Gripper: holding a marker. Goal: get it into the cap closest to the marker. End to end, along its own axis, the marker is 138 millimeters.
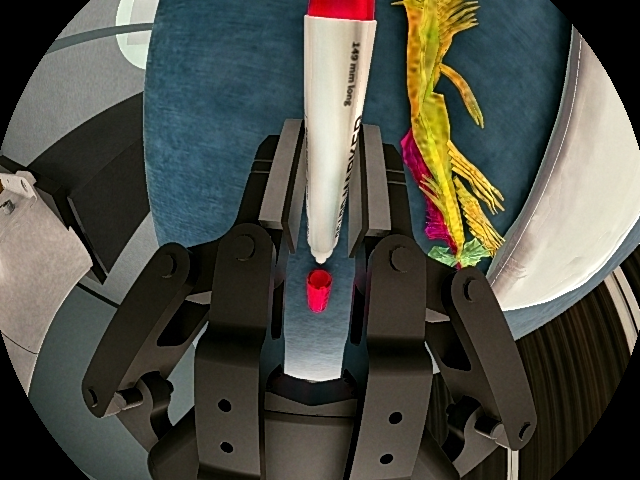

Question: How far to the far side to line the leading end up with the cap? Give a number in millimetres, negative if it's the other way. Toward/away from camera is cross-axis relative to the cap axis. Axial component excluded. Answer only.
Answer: -3

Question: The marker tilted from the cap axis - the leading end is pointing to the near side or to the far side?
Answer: far side

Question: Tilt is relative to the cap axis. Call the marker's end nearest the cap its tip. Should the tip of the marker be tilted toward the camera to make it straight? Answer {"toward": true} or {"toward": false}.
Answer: {"toward": true}

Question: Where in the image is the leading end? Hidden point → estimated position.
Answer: (320, 263)

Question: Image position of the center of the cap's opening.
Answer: (319, 279)

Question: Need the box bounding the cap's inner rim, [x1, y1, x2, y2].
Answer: [309, 271, 328, 287]

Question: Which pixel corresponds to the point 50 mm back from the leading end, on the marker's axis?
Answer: (324, 219)

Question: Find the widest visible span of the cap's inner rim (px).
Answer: 19 px

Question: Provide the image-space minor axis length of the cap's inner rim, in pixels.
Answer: 16 px

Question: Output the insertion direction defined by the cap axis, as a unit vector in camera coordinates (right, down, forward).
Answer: [-0.04, 0.68, 0.73]

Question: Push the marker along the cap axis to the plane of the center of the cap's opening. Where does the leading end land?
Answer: (319, 275)

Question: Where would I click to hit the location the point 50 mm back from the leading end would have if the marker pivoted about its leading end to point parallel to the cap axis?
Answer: (325, 199)
